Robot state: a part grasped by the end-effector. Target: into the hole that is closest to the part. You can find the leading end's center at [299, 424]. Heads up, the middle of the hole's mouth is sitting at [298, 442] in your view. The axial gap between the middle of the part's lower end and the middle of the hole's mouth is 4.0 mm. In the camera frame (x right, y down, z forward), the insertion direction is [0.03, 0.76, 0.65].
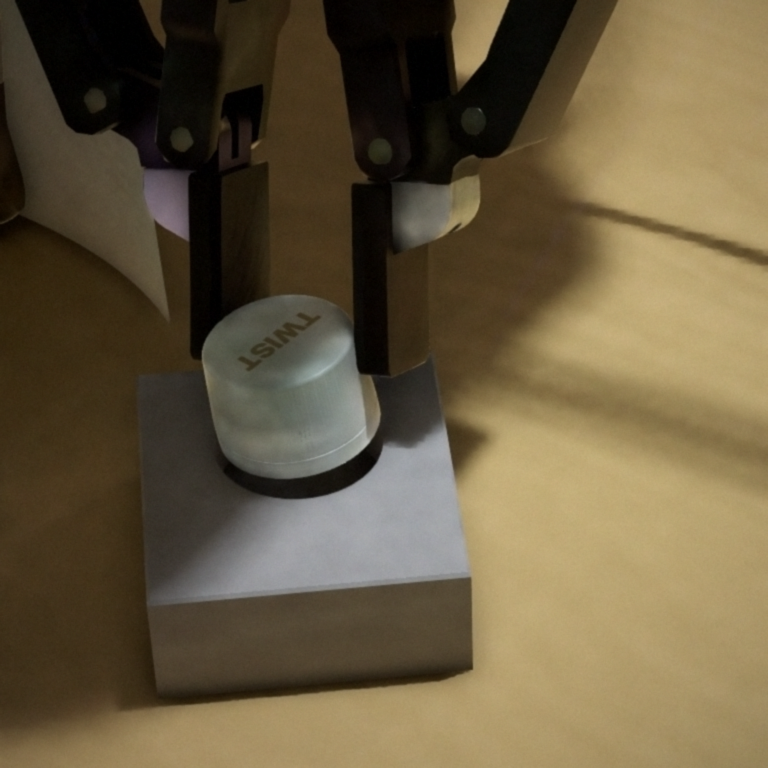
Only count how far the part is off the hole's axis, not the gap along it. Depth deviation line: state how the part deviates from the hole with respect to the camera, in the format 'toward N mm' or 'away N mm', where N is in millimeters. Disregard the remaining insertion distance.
away 0.7 mm
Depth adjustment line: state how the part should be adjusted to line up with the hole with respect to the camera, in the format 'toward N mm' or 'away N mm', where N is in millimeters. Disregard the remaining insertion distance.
toward 0.7 mm
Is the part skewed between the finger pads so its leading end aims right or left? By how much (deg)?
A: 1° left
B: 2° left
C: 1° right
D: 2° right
B
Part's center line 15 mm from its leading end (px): [285, 365]
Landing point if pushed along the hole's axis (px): [300, 439]
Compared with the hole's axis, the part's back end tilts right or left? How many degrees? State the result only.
Left, 7°
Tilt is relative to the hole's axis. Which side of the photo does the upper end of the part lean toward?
The left.
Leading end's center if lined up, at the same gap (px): [297, 426]
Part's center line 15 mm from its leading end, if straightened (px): [295, 366]
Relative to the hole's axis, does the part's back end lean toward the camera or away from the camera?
Away
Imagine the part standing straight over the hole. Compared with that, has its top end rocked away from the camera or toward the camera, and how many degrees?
Away from the camera, 2 degrees.
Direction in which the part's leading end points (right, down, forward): [0.16, 0.76, 0.63]
